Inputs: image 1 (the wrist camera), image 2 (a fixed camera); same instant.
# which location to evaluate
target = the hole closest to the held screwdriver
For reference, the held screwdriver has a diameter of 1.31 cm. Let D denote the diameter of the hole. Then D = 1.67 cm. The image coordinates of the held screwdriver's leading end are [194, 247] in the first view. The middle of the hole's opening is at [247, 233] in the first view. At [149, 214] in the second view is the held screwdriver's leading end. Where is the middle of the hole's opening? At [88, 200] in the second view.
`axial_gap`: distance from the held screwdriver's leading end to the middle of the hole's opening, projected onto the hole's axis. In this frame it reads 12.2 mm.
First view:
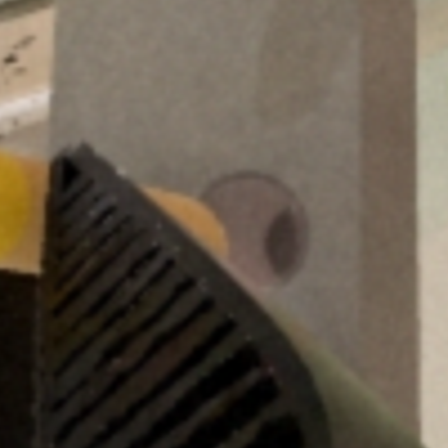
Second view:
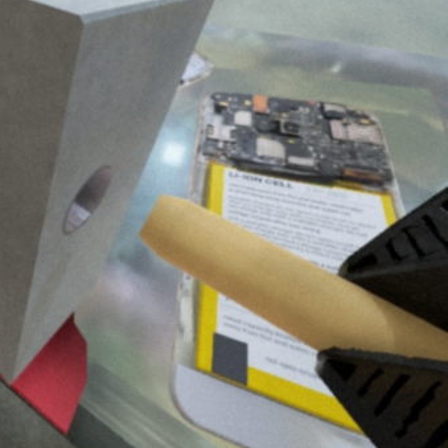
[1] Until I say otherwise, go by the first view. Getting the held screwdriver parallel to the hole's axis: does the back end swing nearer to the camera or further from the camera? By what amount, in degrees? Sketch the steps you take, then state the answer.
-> Leading end at [194, 247]
30 mm back along its center line: [81, 225]
If it were straight, that would be at [109, 234]
The difference has a component of 29.9 px further from the camera
At about 7.58 px/mm, that's 29.9 / 7.58 = 3.9 mm
Its back end leans asin(3.9 / 30) = 7° that way, so its leading end points nearer to the camera
Answer: 7° nearer
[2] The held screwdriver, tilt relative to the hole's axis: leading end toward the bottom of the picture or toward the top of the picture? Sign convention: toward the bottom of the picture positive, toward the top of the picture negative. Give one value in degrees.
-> 1
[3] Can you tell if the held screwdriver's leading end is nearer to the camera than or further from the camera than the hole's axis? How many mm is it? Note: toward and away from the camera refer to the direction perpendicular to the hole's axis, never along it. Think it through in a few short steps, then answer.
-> The first view: leading end at [194, 247], hole at [247, 233]
The second view: leading end at [149, 214], hole at [88, 200]
Let g be the gap along the axis, d the offset away from the first view's camera, and s the offset downward in the first view
s ≈ 3.3 mm
In the first view it looks 6.9 mm out along the axis: 0.3 g + 0.95 d - 0.03 s = 6.9
In the second view it looks 12.0 mm out along the axis: 0.96 g + 0.22 d - 0.17 s = 12.0
Solving: g = 12.3 mm, d = 3.5 mm
Answer: 3.5 mm further
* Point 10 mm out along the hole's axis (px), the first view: [226, 229]
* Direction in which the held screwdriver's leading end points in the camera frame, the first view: [0.55, 0.24, 0.80]
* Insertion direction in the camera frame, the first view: [0.44, 0.22, 0.87]
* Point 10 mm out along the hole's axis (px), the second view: [127, 226]
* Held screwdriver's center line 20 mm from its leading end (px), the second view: [253, 271]
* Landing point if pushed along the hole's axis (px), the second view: [100, 183]
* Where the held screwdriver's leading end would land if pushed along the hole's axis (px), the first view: [222, 251]
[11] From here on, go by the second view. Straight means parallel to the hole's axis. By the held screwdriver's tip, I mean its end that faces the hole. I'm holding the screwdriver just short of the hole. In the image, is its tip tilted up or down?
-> Down
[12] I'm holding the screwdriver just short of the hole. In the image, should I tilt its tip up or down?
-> Up
